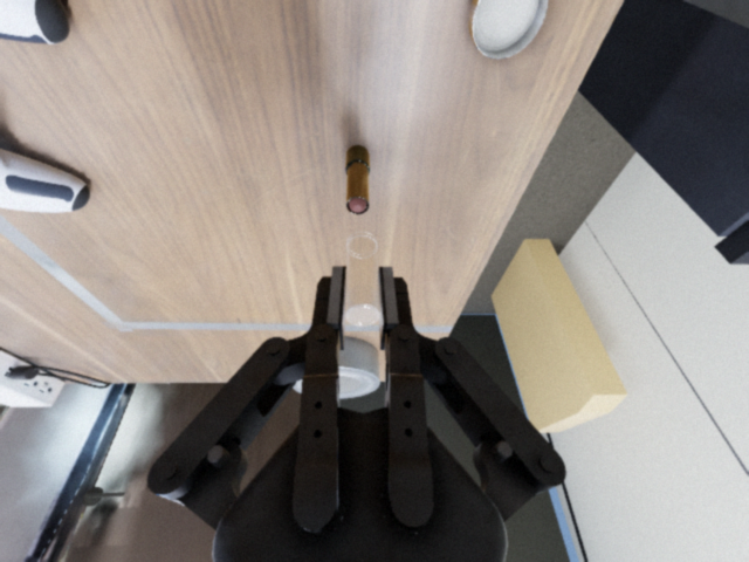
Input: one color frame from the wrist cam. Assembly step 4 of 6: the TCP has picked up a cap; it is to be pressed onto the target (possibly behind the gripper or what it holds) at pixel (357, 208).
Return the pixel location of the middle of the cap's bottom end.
(361, 243)
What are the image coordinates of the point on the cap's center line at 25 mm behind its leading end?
(362, 274)
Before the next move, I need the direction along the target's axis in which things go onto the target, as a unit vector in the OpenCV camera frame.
[-0.03, -0.79, 0.61]
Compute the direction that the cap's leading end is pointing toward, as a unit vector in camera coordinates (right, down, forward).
[-0.03, -0.74, 0.67]
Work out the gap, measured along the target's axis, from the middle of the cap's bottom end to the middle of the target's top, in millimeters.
31.3
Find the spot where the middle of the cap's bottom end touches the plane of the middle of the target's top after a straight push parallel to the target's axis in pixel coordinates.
(361, 208)
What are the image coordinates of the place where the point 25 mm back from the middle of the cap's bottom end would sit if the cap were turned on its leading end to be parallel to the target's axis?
(362, 277)
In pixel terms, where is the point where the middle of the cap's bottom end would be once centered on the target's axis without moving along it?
(357, 243)
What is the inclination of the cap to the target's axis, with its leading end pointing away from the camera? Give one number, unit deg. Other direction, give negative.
4.5
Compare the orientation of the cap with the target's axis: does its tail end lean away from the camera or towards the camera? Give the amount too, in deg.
4.5° towards
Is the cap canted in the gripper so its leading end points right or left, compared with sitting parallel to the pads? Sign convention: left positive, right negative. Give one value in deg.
0.6
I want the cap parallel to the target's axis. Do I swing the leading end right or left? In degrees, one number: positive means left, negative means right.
0.0
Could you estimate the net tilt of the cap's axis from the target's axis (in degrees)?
4.5
